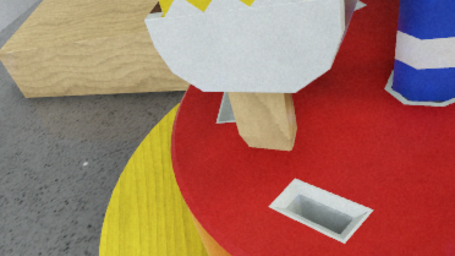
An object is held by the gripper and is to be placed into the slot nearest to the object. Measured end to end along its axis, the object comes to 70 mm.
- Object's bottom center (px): (270, 146)
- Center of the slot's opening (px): (317, 208)
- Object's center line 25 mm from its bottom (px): (244, 25)
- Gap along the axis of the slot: 9.2 mm
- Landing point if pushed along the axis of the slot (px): (276, 179)
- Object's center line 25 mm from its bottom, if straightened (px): (246, 24)
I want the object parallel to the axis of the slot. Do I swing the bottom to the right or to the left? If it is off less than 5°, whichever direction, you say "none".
none
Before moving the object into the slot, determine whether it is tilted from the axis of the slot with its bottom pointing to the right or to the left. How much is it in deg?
Right, 1°
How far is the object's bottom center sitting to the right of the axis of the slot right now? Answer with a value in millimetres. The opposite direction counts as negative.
-6.0
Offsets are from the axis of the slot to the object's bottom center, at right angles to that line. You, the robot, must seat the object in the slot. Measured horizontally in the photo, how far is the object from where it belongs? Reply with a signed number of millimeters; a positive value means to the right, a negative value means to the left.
-6.0 mm
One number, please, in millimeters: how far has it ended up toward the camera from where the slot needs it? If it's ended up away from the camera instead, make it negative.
-7.8 mm
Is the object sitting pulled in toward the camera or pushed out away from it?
Pushed out away from the camera, 7.8 mm.
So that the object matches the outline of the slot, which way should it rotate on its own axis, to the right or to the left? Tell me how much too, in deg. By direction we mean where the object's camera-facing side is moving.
Left, 17°
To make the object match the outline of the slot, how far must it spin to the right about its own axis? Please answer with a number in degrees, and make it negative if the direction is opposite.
-17
